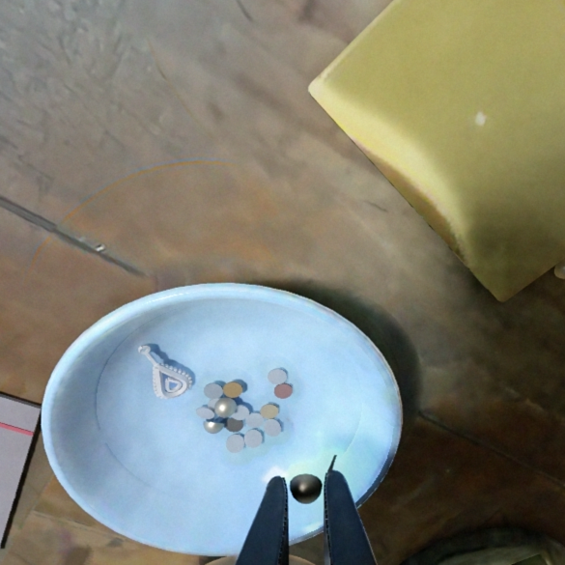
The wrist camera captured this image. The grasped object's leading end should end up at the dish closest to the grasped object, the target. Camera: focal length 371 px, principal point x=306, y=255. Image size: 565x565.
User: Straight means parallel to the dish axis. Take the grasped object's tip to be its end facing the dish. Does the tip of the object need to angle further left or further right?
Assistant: Further left
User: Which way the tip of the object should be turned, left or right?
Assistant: It should be turned to the left.
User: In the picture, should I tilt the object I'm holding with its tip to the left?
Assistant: Yes
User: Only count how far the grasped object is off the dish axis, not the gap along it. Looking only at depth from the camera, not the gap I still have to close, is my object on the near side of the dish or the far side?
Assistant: It's on the far side.
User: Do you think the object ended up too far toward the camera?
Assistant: No
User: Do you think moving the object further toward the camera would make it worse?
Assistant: No
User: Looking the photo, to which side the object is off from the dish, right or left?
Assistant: Right
